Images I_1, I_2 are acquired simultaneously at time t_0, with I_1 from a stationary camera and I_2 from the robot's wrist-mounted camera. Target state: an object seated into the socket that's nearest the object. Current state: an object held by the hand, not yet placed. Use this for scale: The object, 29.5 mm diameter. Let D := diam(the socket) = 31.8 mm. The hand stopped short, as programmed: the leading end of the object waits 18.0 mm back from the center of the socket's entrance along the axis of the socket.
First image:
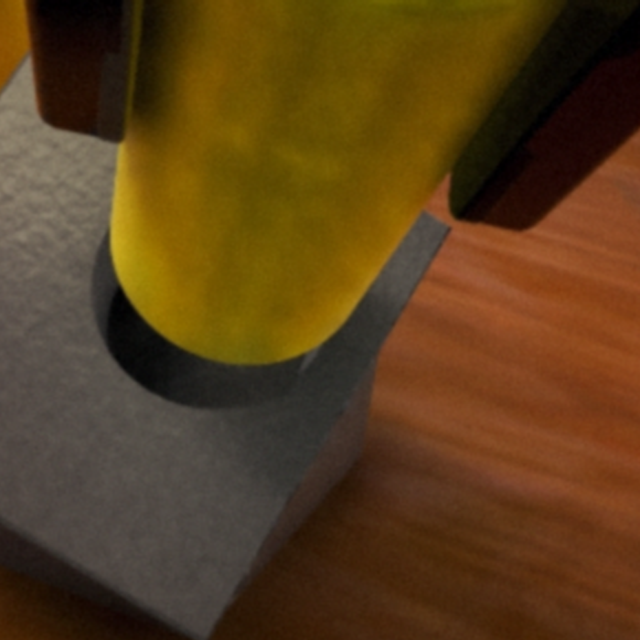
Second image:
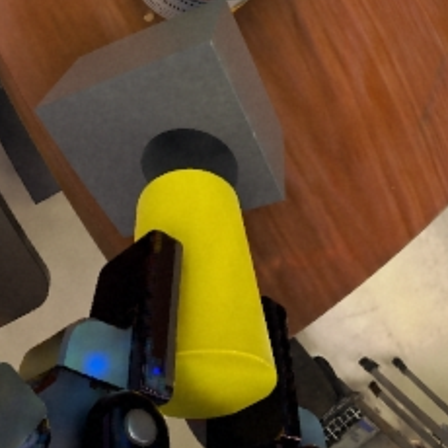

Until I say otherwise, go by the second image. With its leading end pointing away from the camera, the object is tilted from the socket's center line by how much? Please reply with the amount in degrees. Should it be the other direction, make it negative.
7

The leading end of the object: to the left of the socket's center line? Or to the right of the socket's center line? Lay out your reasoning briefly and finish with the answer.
Leading end at (188, 210), socket at (189, 169)
Gap along the axis ≈ 18.0 mm
Pushed straight in, it lands at (196, 171)
Its miss has a component of 8.2 px to the right
Scale that way ≈ 3.11 px/mm
Offset = 8.2 / 3.11 = 2.6 mm
=> Right

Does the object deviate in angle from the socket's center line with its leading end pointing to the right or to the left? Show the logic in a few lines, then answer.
Leading end at (188, 210)
50 mm back along its center line: (199, 357)
If it were straight, that would be at (152, 364)
The difference has a component of 42.1 px to the right
At about 4.79 px/mm, that's 42.1 / 4.79 = 8.8 mm
Its rear end leans asin(8.8 / 50) = 10° that way, so its leading end points to the left
=> Left
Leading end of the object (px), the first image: (241, 244)
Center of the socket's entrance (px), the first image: (214, 288)
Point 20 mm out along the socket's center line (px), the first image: (220, 246)
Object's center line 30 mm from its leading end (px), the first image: (301, 87)
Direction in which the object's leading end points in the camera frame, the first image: [-0.21, 0.31, 0.93]
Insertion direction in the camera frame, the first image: [-0.11, 0.13, 0.99]
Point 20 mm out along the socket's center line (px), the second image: (178, 212)
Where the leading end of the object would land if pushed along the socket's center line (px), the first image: (232, 282)
